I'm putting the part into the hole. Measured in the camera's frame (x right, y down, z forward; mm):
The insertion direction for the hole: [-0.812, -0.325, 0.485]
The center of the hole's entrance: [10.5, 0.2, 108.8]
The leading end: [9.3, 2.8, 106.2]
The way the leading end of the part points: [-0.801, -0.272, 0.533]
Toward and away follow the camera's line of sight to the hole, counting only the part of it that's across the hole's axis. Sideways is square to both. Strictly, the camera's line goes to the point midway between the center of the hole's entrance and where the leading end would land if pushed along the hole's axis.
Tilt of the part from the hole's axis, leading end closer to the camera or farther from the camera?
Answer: farther

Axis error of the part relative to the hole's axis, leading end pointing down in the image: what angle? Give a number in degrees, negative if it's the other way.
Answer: +3

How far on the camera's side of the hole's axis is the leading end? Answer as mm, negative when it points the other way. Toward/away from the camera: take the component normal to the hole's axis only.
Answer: +2

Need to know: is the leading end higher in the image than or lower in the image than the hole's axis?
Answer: lower
